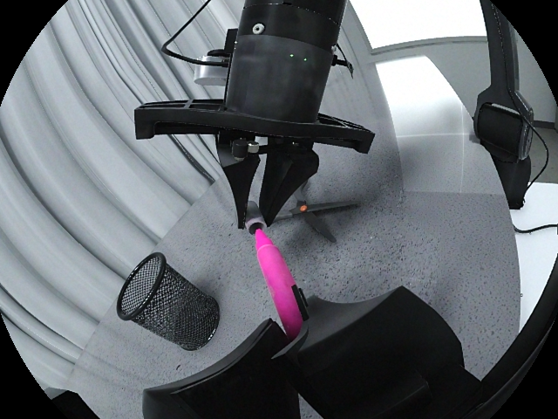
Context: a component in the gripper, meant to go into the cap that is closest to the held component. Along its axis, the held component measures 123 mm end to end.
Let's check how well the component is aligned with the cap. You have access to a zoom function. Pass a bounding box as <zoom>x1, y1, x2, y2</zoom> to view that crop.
<zoom>210, 160, 310, 260</zoom>
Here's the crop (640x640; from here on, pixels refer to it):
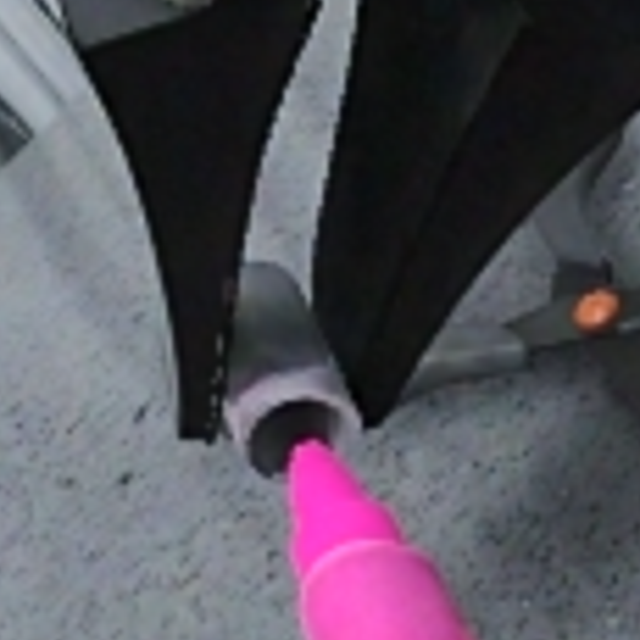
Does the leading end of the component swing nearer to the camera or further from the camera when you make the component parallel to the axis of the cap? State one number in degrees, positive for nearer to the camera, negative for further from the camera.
-2
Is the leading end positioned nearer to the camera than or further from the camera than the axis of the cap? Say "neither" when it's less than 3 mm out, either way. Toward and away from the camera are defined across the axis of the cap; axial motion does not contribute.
neither
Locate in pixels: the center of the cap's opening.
(298, 441)
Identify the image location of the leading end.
(305, 445)
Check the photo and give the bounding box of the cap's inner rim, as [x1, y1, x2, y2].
[246, 397, 349, 484]
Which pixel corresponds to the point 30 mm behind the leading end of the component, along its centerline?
(380, 627)
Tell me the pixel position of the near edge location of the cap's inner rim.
(282, 401)
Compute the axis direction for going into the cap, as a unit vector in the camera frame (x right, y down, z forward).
[-0.31, -0.49, 0.82]
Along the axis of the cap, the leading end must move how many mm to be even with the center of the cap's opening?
4.0 mm
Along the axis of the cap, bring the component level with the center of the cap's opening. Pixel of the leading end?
(297, 425)
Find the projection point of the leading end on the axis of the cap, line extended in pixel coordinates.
(306, 461)
